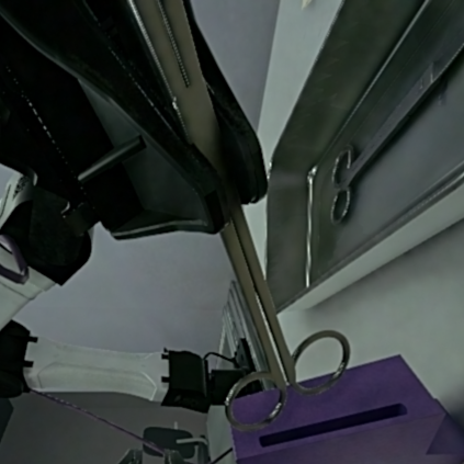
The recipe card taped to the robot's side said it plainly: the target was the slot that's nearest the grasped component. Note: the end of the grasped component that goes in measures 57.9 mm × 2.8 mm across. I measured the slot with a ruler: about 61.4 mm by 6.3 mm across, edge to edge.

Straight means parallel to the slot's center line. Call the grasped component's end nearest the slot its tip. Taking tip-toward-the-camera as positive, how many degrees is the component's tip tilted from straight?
4 degrees
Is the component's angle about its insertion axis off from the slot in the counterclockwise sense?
Yes.
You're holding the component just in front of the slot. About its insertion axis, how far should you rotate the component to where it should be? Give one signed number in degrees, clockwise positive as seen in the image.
+18°
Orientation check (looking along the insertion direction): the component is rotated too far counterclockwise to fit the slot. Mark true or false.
True
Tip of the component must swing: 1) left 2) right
1
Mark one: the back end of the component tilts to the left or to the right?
left
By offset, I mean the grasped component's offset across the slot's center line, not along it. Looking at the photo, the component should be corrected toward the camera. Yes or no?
Yes
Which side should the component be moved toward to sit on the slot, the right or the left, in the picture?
right
